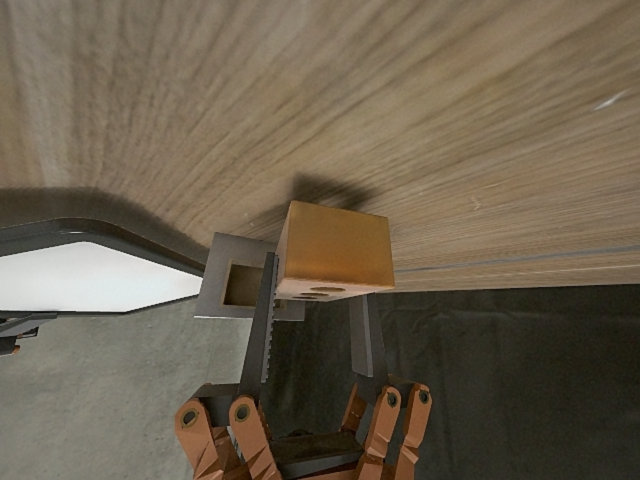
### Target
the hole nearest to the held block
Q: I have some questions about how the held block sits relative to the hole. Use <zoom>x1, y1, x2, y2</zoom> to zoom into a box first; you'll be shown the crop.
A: <zoom>190, 140, 450, 400</zoom>
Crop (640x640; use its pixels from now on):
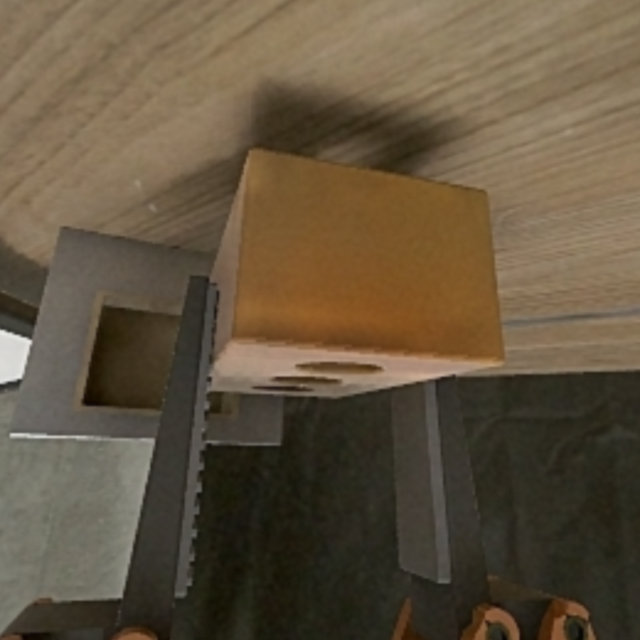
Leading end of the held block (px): [272, 342]
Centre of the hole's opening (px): [168, 355]
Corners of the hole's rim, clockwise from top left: [103, 295], [241, 314], [231, 414], [80, 405]
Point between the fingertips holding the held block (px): [314, 292]
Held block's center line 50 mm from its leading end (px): [308, 312]
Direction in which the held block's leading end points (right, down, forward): [-0.29, 0.34, 0.90]
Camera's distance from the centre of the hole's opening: 21.2 cm

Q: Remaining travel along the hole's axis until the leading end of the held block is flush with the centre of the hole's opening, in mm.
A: Can't tell exactly from nearly end-on: roughly 14 to 36 mm. A look from the side would help.
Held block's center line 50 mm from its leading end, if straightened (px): [330, 318]
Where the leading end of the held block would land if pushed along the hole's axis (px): [247, 352]

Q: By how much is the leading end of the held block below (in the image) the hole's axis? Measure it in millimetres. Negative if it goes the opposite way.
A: -3.0

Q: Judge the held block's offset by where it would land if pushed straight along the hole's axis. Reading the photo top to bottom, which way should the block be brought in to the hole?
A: Toward the bottom

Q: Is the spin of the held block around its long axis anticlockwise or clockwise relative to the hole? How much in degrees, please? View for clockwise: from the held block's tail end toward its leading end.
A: Anticlockwise, 1°

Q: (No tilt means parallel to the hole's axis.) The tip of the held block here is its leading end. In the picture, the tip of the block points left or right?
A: right

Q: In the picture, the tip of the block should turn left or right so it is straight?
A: left
